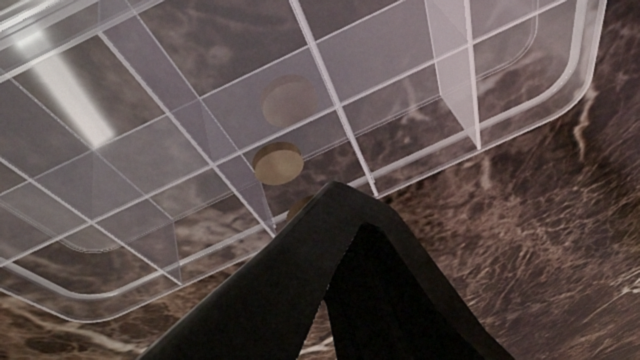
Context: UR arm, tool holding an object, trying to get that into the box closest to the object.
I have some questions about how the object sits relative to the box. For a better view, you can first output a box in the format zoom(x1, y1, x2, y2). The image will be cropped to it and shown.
zoom(100, 70, 370, 340)
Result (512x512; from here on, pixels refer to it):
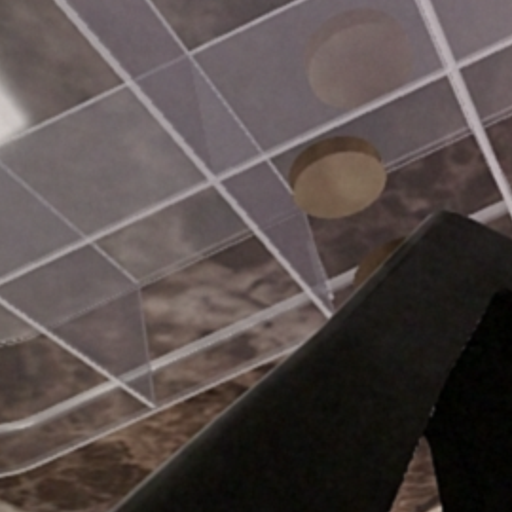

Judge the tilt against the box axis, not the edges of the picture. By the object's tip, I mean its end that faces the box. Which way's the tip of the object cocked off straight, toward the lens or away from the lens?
Away

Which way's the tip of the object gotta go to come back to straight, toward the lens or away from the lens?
Toward

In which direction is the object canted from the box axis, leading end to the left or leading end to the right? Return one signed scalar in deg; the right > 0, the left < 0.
1

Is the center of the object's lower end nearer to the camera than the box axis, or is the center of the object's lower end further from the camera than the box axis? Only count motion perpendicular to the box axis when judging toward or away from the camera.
further

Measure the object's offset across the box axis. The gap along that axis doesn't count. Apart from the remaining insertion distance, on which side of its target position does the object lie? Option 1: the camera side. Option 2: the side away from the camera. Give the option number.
2

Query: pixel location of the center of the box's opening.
(388, 214)

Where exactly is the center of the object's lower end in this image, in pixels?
(403, 263)

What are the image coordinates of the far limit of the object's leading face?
(414, 294)

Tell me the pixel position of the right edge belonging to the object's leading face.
(453, 245)

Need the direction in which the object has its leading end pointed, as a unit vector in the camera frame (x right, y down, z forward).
[-0.26, -0.69, 0.68]

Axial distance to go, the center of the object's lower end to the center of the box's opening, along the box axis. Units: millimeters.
3 mm

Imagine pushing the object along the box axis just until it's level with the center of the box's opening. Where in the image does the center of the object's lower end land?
(396, 246)

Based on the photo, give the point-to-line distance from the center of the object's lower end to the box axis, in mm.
6
